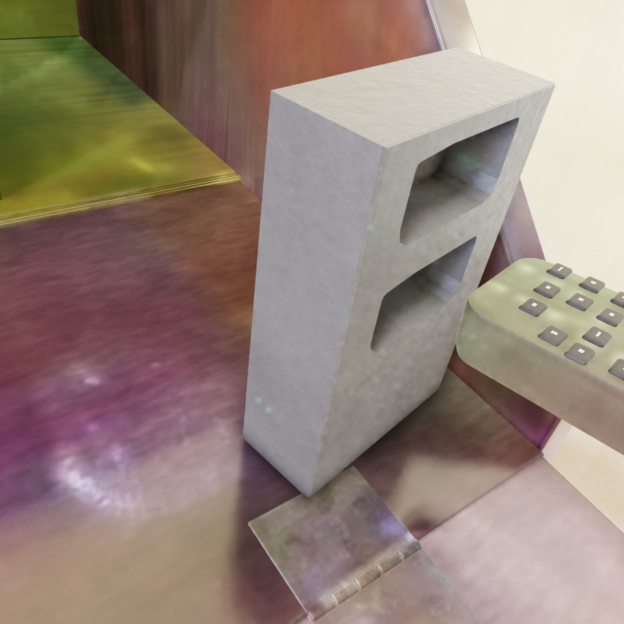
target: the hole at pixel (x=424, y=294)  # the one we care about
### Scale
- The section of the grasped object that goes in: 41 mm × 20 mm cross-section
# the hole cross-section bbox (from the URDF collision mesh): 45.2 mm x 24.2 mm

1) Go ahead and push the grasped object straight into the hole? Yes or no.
No. Swing the grasped object's back end 4 degrees down in the image and 2 degrees away from the camera, pivoting on its leading end. Shift the grasped object 8.1 mm down in the image and 11.9 mm toward the camera. Then slide it straight in.

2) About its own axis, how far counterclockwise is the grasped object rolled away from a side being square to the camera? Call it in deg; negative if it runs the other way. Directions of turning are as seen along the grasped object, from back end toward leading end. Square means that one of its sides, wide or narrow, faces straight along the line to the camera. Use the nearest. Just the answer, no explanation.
34
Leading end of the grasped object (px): (486, 299)
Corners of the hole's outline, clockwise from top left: (384, 291), (478, 234), (455, 297), (366, 359)
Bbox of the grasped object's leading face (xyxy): [452, 256, 521, 340]
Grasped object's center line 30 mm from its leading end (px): (585, 349)
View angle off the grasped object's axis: 73 degrees
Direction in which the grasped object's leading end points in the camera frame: [-0.73, -0.46, 0.52]
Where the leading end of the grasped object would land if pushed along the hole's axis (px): (451, 278)
